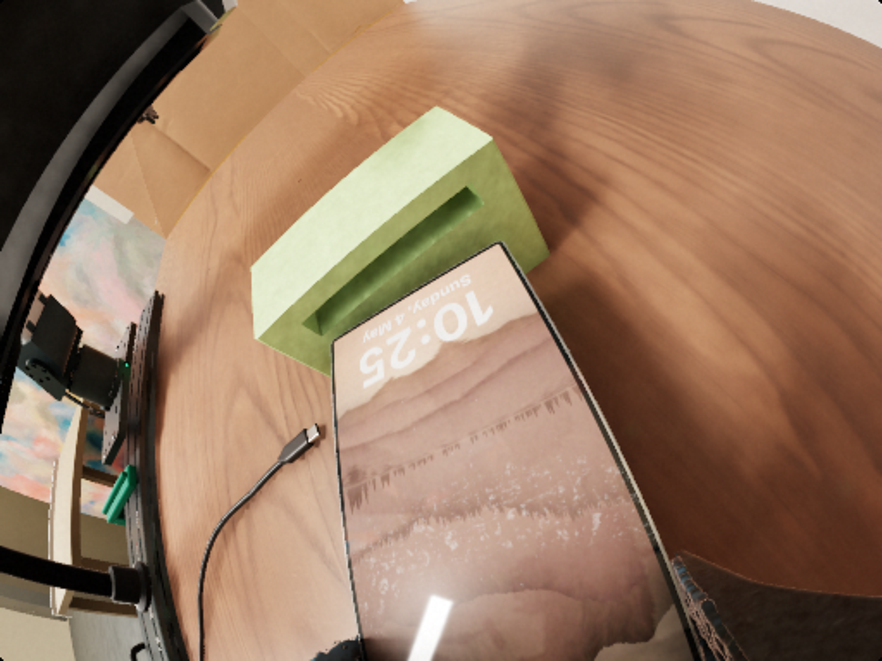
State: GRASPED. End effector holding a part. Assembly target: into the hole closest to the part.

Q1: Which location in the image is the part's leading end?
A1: (416, 296)
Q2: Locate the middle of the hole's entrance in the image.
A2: (389, 263)
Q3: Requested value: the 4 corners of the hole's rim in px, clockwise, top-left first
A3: (300, 324), (471, 182), (485, 203), (321, 336)
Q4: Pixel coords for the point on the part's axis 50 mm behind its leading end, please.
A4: (443, 409)
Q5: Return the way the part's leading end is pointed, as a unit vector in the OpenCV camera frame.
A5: [-0.20, -0.72, 0.67]
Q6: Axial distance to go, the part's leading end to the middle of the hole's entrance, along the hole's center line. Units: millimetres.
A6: 8 mm
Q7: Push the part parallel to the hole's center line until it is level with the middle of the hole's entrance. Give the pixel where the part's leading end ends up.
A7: (409, 284)
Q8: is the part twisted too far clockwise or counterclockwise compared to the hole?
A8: clockwise
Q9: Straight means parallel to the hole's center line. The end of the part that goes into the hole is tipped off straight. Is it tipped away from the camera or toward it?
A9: away
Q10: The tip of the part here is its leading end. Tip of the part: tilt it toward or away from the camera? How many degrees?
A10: Toward, 4°
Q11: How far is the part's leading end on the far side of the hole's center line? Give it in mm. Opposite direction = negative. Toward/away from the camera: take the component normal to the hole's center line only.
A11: +14
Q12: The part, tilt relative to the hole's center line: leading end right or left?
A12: right
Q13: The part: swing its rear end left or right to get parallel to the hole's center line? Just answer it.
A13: right
